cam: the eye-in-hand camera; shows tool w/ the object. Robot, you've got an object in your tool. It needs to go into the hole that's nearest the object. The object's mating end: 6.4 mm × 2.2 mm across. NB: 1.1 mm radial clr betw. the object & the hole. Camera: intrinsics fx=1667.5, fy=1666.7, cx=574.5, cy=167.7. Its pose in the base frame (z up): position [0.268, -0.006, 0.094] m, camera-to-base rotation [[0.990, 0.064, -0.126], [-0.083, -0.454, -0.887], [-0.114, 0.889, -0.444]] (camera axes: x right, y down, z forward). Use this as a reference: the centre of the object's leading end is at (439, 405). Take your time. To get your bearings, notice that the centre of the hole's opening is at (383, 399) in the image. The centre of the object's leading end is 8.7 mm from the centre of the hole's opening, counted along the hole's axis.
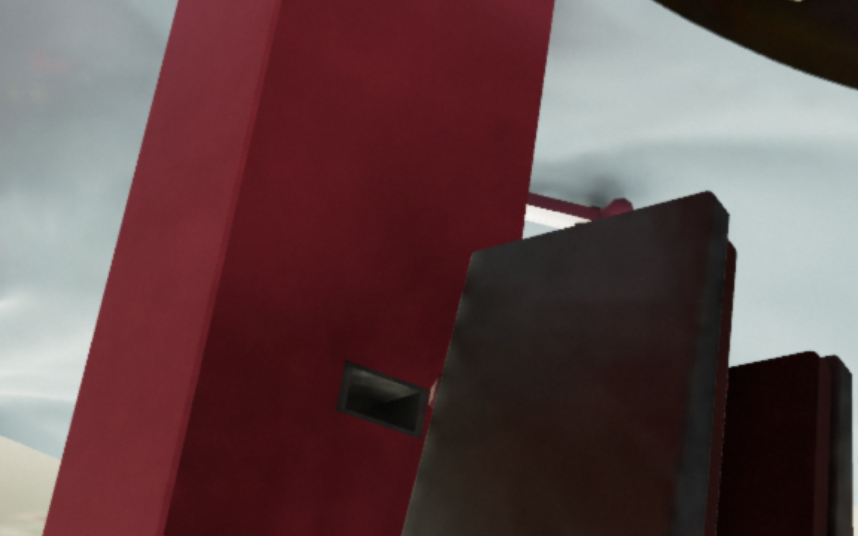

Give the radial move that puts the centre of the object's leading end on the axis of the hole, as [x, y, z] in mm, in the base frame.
[-0.7, 0.7, -1.8]
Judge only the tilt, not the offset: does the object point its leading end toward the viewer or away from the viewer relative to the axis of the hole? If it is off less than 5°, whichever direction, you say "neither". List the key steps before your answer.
If it were straight, the object would be seen about 37° from end-on
It's seen about 59° from end-on
Its back end leans 59 - 37 = 22° away from the viewer, so its leading end points toward the viewer
Answer: Toward
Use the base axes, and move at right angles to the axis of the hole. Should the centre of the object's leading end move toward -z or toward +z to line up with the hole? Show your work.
Move toward the bottom of the picture ≈ -2.1 mm, along [0.36, -0.36, 0.86]
Move away from the viewer ≈ 0.1 mm, along [0.61, -0.61, -0.51]
z: -2.1 × 0.86 + 0.1 × -0.51 = -1.9 mm
Answer: -z
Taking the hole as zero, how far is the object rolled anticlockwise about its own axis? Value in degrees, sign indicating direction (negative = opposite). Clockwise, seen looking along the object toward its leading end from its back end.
-11
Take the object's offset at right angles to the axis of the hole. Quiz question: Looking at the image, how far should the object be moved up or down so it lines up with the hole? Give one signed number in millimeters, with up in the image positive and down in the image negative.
+2.1 mm
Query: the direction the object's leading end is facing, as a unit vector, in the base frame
[-0.89, -0.43, 0.16]
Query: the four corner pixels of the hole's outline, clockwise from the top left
(352, 367), (420, 391), (414, 432), (345, 408)
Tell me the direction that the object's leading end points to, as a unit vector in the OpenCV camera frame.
[-0.86, 0.28, 0.42]
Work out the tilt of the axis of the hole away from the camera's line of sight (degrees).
36°
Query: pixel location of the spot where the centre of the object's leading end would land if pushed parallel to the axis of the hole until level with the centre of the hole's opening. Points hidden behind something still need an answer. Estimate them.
(388, 420)
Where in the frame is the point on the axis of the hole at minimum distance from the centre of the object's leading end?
(433, 384)
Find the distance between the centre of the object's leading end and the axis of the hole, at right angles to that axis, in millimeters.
2.1 mm
